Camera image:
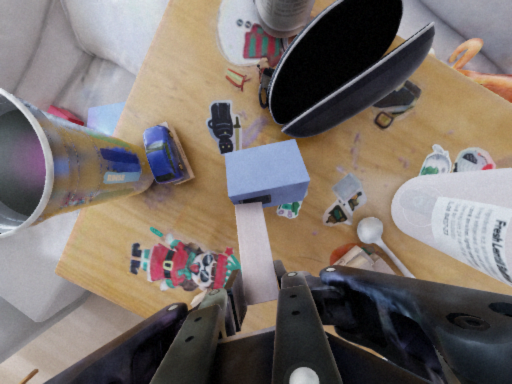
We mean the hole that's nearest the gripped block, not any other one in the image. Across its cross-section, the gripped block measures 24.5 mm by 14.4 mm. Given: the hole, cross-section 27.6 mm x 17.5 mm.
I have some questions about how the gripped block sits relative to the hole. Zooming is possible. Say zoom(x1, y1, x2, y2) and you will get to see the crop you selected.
zoom(170, 150, 350, 330)
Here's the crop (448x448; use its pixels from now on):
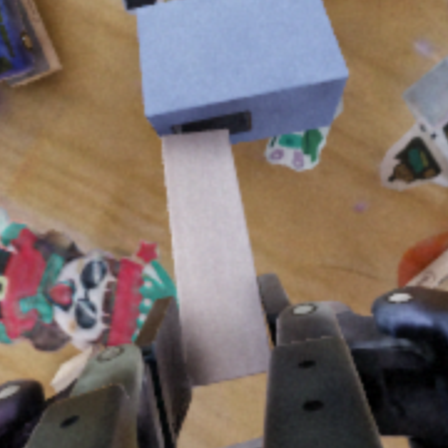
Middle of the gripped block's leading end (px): [194, 139]
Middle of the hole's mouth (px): [213, 128]
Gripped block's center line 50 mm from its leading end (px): [215, 281]
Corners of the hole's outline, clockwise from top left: [173, 126], [247, 111], [249, 130], [182, 143]
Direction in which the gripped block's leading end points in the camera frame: [-0.16, -0.87, 0.47]
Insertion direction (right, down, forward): [-0.15, -0.87, 0.46]
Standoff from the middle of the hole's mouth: 3.2 mm
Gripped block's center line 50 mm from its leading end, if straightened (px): [214, 281]
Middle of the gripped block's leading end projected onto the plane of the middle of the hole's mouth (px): [192, 132]
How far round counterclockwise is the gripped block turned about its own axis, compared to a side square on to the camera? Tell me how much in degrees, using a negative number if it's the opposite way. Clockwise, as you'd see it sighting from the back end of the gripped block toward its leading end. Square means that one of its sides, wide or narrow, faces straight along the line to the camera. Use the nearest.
-6
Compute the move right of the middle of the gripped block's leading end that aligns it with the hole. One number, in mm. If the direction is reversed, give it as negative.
7.9
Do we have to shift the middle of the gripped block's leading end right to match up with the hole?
Yes
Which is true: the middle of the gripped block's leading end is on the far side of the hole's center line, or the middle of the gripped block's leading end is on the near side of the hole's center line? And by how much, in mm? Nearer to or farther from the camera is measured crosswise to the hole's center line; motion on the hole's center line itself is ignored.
Can't tell exactly from this view: somewhere between 8.0 mm to the near side and 2.0 mm to the far side. A closer look or another angle would help.
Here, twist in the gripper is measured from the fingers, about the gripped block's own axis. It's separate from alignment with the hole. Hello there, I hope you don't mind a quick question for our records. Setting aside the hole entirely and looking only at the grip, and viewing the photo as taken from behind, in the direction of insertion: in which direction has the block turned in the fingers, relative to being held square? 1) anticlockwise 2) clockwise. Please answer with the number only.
2
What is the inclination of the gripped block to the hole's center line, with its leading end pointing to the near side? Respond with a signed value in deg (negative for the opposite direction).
0
